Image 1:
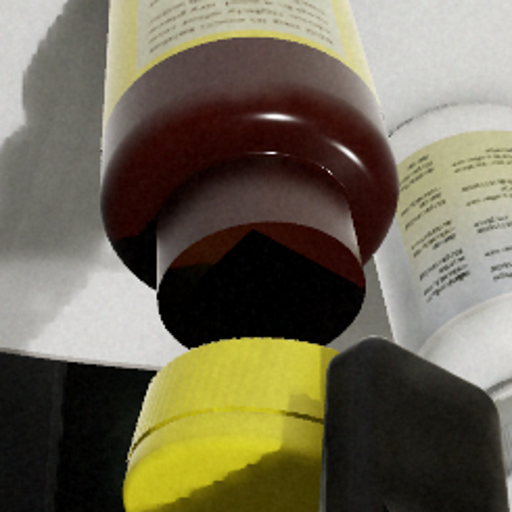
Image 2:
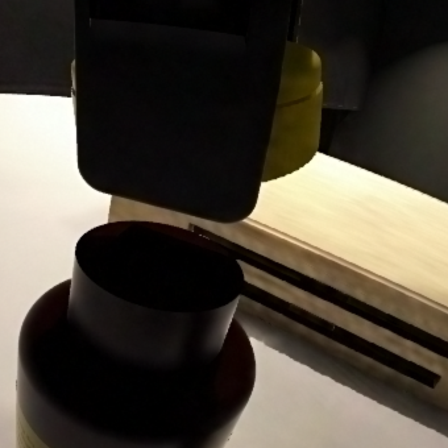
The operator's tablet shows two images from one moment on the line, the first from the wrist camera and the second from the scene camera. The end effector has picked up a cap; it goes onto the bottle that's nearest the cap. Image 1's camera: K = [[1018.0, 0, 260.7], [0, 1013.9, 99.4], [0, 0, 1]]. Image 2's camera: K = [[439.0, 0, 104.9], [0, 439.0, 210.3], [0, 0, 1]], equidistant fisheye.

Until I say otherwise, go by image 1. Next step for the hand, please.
Swing the cap's tail end 15.3° right, pivoting on its leading end. Move the cap 1.9 mm left. Then push it straight on.
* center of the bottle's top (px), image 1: [262, 297]
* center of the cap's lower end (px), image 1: [291, 430]
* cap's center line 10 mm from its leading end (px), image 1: [279, 499]
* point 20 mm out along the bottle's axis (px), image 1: [274, 407]
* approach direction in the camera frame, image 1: [-0.09, -0.60, 0.80]
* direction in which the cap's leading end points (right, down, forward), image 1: [0.17, -0.63, 0.76]
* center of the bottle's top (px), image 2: [161, 259]
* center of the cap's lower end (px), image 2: [198, 134]
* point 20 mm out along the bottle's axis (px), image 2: [184, 156]
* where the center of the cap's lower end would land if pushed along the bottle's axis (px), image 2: [170, 258]
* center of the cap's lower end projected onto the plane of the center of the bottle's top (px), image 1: [274, 296]
